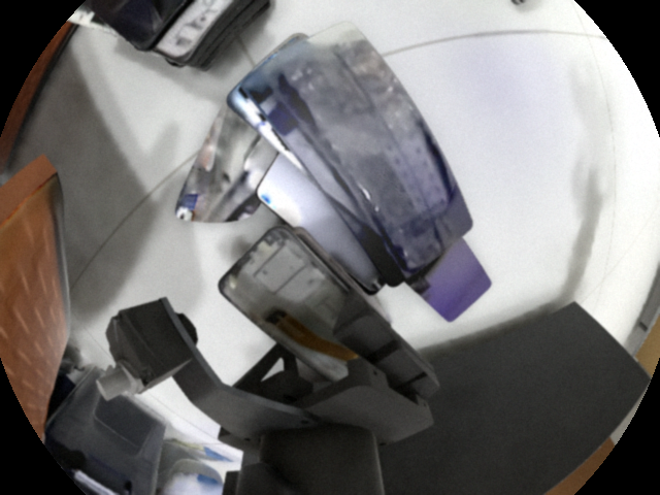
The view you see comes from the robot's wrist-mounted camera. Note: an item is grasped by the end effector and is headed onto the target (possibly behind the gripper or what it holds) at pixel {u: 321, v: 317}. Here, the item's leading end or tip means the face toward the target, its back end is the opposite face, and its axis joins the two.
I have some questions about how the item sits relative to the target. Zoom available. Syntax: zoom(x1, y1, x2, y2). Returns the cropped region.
zoom(160, 225, 430, 495)
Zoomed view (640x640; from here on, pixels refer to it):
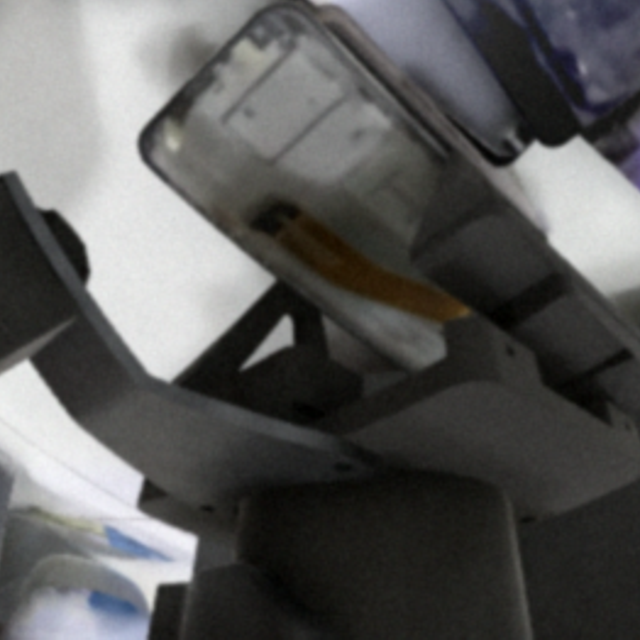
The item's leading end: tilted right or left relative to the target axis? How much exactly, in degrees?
right, 4°
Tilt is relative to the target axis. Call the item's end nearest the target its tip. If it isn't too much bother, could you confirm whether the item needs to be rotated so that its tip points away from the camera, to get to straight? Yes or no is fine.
No
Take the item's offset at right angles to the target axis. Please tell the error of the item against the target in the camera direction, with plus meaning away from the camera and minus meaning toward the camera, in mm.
-4 mm
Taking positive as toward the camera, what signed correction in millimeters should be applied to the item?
-4 mm
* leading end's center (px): [382, 239]
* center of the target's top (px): [383, 219]
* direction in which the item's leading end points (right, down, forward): [0.02, -0.34, 0.94]
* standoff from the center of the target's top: 16 mm
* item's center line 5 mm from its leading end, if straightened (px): [383, 249]
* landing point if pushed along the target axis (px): [381, 210]
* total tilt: 5°
